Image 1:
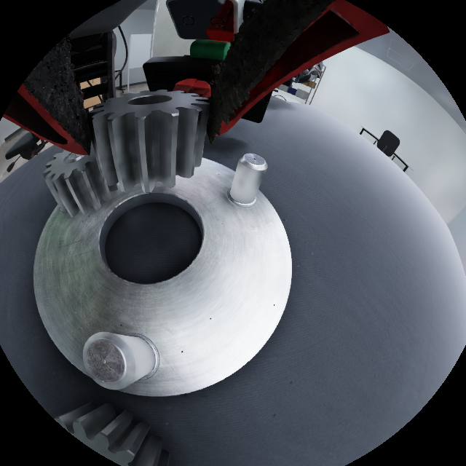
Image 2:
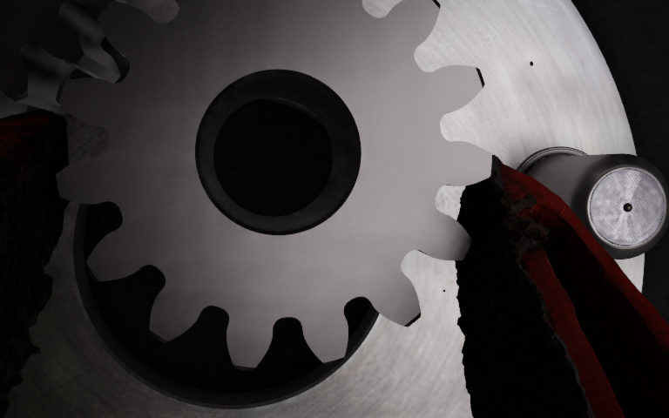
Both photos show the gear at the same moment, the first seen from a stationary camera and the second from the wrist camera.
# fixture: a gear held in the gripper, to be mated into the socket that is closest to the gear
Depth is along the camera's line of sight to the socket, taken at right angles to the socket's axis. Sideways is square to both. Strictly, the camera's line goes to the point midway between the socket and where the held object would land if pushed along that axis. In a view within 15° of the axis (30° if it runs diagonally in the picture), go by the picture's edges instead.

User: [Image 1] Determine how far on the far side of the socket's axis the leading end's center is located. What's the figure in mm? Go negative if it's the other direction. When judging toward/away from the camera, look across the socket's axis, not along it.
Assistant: 15
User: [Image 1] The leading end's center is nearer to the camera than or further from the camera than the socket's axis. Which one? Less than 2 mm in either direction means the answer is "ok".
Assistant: further
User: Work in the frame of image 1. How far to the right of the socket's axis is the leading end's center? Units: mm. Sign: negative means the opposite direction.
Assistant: 6
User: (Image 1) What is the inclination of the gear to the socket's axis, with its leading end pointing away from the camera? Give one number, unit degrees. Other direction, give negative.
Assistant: -0.2
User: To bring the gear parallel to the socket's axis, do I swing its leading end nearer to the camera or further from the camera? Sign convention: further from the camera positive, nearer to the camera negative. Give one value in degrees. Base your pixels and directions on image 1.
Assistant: 0.2
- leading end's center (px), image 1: x=150, y=159
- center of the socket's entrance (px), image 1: x=148, y=229
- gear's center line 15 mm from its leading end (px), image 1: x=149, y=125
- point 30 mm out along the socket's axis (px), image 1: x=136, y=177
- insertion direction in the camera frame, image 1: [-0.21, 0.57, 0.79]
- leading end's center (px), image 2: x=273, y=157
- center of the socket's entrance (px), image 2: x=233, y=250
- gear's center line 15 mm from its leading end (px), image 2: x=276, y=154
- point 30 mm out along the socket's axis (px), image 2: x=223, y=275
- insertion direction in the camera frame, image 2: [-0.08, -0.05, 1.00]
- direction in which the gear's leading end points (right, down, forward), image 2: [-0.10, -0.05, 0.99]
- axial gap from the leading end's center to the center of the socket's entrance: 27 mm
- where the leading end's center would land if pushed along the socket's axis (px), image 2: x=272, y=159
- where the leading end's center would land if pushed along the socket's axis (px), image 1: x=156, y=204
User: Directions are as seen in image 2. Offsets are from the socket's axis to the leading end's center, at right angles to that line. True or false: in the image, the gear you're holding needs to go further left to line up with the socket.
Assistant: True
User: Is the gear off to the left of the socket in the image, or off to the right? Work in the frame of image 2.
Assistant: It's off to the right.
